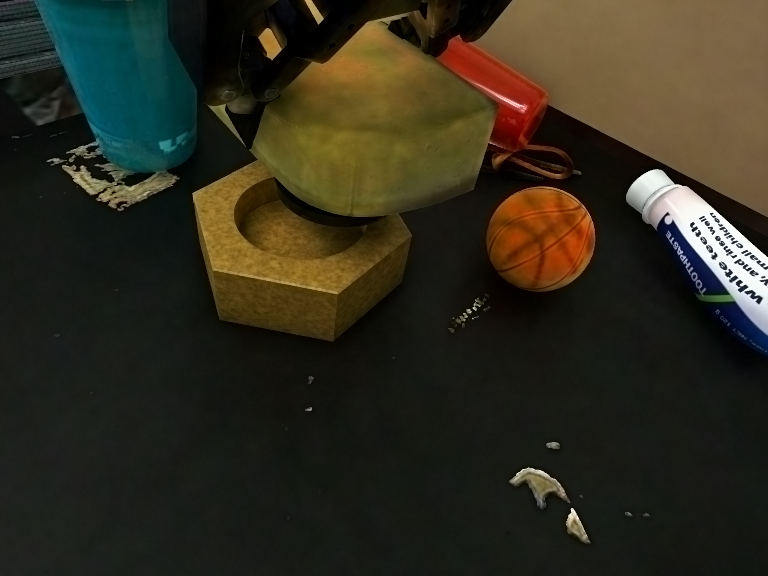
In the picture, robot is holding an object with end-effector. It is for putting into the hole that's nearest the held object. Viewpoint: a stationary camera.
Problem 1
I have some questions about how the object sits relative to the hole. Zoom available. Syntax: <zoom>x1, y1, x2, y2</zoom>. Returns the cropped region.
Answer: <zoom>150, 0, 520, 370</zoom>
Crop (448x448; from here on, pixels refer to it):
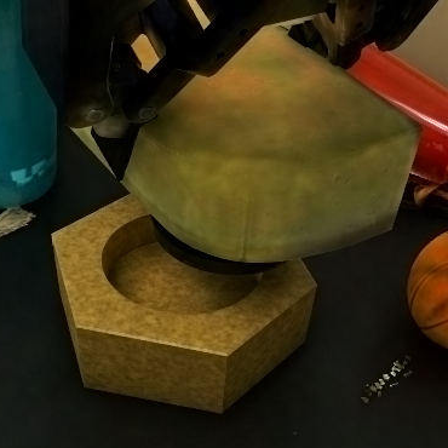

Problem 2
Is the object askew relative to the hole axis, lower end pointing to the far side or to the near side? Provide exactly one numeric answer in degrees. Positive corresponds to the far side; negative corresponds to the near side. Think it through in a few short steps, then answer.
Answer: If it were straight, the object would be seen about 54° from end-on
It's seen about 52° from end-on
Its back end leans 54 - 52 = 2° to the near side, so its lower end points to the far side
Final answer: 2

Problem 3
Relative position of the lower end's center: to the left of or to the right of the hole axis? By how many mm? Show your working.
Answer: Lower end at [229, 223], hole at [184, 258]
Gap along the axis ≈ 13.1 mm
Pushed straight in, it lands at [227, 246]
Its miss has a component of 42.7 px right
Scale that way ≈ 2.22 px/mm
Offset = 42.7 / 2.22 = 19.2 mm
Final answer: Right, 19.2 mm

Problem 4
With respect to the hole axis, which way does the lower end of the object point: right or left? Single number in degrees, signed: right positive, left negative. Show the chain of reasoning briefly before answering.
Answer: Lower end at [229, 223]
50 mm back along its center line: [236, 121]
If it were straight, that would be at [238, 120]
The difference has a component of 1.4 px left
At about 2.56 px/mm, that's 1.4 / 2.56 = 0.5 mm
Its back end leans asin(0.5 / 50) = 1° that way, so its lower end points right
Final answer: 1

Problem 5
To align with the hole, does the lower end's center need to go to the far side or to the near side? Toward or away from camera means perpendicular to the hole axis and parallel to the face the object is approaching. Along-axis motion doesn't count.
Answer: Near side

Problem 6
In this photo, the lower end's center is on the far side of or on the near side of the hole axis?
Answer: Far side
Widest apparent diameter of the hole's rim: 162 px
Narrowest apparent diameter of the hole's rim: 103 px
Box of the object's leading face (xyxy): [150, 178, 306, 275]
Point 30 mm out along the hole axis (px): [185, 202]
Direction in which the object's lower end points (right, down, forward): [-0.12, 0.67, 0.74]
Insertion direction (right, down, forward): [-0.13, 0.68, 0.72]
